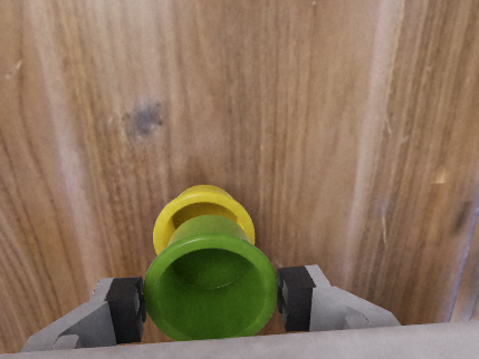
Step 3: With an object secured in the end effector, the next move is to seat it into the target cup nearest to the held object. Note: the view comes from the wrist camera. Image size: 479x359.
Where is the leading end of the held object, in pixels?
(209, 253)

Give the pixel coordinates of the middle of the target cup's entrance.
(204, 241)

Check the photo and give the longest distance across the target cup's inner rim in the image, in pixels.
83 px

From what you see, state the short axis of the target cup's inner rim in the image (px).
74 px

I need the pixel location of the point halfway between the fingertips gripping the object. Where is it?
(210, 285)

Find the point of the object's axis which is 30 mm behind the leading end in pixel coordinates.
(211, 288)

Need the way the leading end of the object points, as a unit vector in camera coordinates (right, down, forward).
[-0.04, -0.41, 0.91]

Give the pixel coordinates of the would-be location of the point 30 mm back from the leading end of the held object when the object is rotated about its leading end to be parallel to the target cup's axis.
(210, 288)

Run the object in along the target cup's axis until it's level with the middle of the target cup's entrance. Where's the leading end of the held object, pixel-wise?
(209, 231)

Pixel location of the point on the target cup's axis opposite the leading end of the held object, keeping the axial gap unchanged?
(203, 263)

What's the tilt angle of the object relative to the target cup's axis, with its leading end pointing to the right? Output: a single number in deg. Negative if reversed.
-0.8

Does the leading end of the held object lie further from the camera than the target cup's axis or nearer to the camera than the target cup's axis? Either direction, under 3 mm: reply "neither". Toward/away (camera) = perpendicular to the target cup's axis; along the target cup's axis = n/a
Nearer

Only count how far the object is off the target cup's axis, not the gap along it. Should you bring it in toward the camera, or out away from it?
Out away from it
